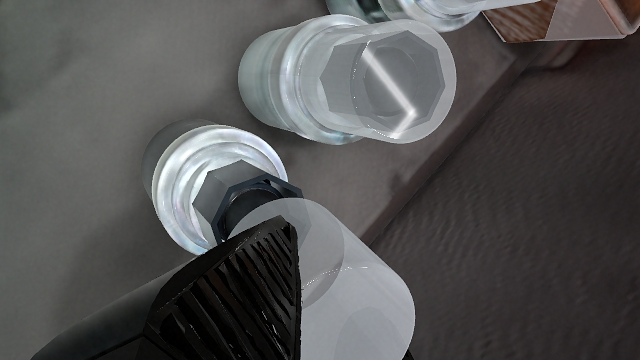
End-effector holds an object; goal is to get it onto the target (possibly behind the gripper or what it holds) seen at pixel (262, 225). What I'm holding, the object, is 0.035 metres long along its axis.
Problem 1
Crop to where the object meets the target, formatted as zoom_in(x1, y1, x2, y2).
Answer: zoom_in(130, 100, 390, 360)
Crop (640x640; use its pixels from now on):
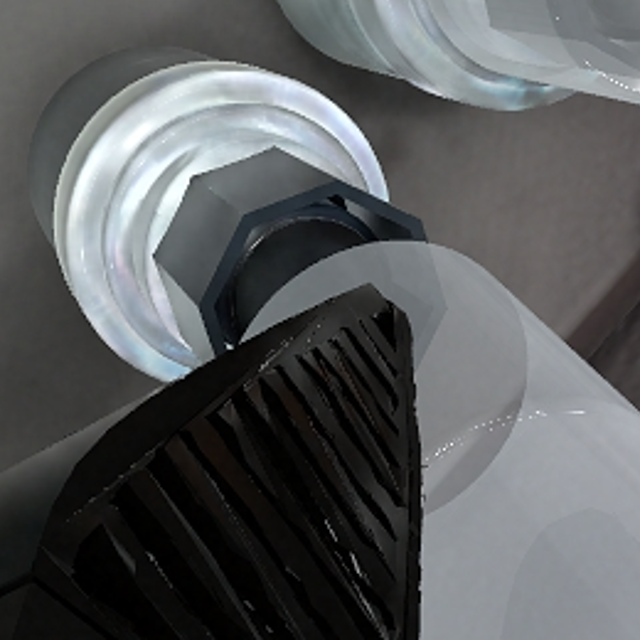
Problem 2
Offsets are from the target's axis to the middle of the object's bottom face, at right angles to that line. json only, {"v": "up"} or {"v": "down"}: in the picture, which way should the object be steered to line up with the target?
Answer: {"v": "up"}
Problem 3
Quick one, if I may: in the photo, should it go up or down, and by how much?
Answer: Up, 7.3 mm
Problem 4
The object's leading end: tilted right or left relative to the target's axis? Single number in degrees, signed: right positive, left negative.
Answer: 1
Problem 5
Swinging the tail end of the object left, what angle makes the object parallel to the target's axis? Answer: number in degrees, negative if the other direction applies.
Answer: -1
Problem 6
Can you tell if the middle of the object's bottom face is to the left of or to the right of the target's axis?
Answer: right
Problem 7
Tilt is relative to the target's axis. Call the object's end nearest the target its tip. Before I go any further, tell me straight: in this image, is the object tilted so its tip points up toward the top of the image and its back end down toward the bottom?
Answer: Yes
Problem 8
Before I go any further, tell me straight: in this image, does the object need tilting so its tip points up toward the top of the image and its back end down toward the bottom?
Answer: No
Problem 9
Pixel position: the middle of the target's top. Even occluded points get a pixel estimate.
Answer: [326, 307]
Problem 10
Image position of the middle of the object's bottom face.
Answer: [381, 391]
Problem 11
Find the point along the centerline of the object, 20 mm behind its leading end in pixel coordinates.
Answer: [455, 491]
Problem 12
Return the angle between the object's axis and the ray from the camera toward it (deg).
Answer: 32
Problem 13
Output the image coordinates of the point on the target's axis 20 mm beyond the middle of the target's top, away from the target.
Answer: [394, 362]
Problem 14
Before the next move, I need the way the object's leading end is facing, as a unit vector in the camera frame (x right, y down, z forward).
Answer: [-0.37, -0.31, 0.88]
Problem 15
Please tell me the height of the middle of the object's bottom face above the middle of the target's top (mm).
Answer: 6.2
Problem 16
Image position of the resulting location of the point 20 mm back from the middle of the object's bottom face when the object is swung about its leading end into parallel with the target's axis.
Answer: [459, 459]
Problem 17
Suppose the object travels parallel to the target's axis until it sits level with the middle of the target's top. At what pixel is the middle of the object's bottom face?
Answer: [361, 373]
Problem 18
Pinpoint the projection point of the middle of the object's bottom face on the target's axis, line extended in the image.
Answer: [346, 323]
